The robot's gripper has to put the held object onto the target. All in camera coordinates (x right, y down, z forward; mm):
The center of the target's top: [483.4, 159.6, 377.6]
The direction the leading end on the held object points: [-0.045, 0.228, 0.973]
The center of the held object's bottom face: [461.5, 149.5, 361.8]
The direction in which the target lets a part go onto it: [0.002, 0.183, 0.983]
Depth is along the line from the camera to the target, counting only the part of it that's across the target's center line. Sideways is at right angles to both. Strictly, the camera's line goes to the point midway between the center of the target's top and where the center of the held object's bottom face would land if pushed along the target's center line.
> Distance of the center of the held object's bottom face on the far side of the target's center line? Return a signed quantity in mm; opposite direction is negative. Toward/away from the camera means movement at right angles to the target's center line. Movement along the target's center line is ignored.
-22.8
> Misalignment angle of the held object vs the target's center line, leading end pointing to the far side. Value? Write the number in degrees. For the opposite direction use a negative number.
-2
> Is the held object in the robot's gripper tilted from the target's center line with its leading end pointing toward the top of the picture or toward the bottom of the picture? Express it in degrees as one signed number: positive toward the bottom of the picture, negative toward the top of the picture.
+3
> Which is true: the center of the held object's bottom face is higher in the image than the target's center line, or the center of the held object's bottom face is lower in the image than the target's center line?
higher
